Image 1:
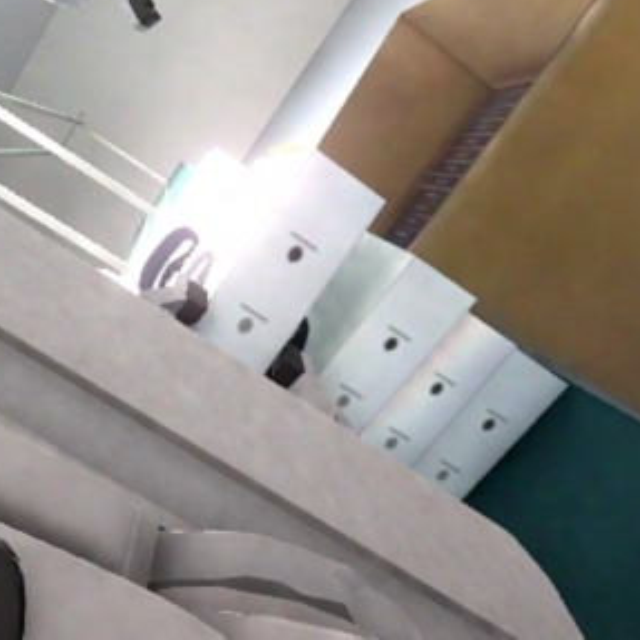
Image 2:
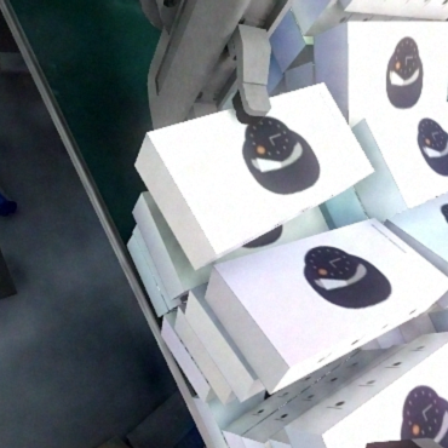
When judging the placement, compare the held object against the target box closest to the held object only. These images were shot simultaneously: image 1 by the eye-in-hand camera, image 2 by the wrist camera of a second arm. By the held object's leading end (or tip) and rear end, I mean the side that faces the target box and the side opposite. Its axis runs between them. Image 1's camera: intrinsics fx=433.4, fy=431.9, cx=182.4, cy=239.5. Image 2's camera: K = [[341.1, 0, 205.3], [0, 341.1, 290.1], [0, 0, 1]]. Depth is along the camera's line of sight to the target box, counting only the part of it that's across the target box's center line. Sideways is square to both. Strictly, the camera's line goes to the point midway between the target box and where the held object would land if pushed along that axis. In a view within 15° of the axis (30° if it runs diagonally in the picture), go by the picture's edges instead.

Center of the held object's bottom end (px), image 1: (237, 341)
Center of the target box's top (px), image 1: (271, 360)
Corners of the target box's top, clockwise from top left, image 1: (339, 217), (415, 254), (186, 537), (182, 425)
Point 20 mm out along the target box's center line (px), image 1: (239, 340)
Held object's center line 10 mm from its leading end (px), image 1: (220, 330)
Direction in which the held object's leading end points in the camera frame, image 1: [0.82, 0.55, 0.15]
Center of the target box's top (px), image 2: (248, 215)
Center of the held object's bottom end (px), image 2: (252, 180)
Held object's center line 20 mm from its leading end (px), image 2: (267, 166)
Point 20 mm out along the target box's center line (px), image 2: (261, 204)
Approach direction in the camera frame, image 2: [-0.41, 0.22, 0.89]
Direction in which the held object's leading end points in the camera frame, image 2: [-0.39, 0.22, 0.89]
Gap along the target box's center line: 27.8 mm
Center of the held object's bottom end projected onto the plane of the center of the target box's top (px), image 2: (235, 197)
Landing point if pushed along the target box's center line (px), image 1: (285, 370)

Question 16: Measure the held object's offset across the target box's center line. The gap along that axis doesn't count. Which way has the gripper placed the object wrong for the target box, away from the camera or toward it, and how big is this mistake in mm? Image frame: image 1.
Toward the camera, 18.0 mm.

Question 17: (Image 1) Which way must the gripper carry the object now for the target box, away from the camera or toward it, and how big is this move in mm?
Away from the camera, 18.0 mm.

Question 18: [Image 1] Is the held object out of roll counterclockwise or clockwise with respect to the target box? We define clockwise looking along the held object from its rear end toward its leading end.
Counterclockwise

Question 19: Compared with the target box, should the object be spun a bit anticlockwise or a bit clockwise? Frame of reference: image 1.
clockwise

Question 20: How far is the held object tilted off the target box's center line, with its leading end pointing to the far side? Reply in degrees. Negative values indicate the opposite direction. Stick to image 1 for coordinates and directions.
0

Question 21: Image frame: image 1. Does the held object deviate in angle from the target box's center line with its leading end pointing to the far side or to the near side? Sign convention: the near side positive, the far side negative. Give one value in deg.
0
